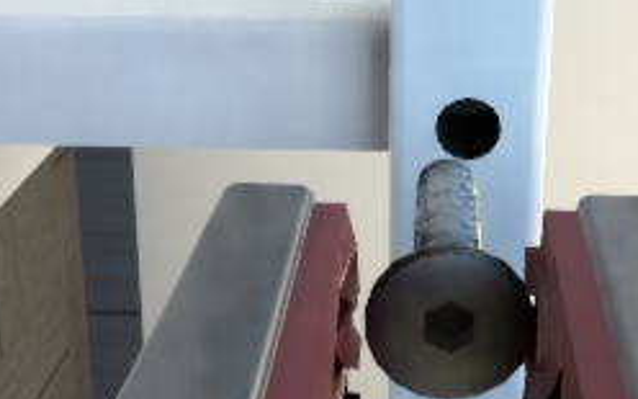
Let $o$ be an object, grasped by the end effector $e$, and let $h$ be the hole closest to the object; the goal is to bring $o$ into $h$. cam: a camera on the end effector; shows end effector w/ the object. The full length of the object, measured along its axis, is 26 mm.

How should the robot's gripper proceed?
Tilt the object's tail end 4 deg away from the camera, pivoting on its leading end. Move the object 1.9 mm right and 2.9 mm away from the camera. Then guide it straight in.
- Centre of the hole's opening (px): [468, 129]
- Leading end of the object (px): [446, 184]
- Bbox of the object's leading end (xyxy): [417, 155, 475, 212]
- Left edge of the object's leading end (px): [416, 184]
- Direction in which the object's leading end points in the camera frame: [0.02, -0.33, 0.94]
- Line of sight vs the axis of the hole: 21 deg
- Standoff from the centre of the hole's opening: 20.0 mm
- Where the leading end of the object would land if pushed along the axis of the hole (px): [447, 101]
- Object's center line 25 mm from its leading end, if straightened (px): [443, 346]
